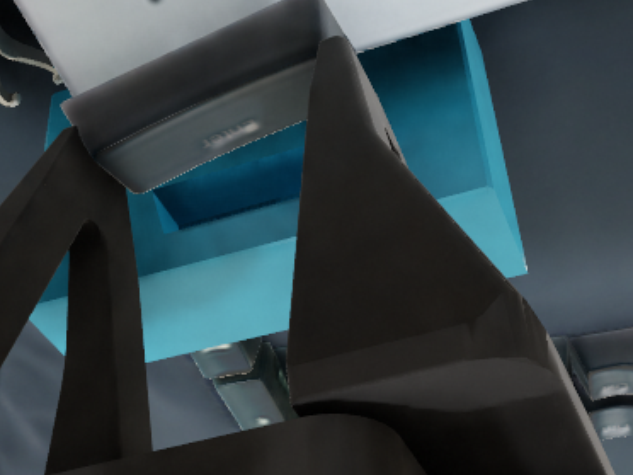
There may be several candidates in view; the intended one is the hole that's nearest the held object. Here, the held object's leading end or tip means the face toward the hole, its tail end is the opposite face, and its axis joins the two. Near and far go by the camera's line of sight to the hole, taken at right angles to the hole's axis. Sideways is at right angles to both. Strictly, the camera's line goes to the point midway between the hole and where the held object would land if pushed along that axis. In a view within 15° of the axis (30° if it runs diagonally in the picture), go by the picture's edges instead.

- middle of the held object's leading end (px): (239, 131)
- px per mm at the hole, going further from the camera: 4.2
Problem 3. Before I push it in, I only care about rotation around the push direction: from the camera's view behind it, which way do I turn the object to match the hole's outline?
Clockwise
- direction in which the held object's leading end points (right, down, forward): [0.44, 0.45, 0.78]
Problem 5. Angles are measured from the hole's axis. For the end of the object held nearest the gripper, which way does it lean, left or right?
left
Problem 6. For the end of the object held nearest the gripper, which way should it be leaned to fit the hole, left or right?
right
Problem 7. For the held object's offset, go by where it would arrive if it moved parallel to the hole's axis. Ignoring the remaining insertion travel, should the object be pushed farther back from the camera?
Yes.
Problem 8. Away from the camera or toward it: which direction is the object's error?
Toward the camera.
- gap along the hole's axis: 18.0 mm
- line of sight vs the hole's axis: 45°
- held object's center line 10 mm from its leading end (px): (211, 99)
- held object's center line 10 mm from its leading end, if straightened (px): (212, 88)
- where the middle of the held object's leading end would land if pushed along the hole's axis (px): (282, 201)
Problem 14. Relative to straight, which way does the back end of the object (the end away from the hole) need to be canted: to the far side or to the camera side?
Far side
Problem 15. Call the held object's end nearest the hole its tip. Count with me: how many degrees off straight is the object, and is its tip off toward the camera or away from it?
10 degrees, away from the camera.
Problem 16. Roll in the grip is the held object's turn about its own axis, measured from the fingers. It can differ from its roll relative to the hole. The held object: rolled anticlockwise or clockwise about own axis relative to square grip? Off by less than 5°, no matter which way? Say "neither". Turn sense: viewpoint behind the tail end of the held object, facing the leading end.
anticlockwise
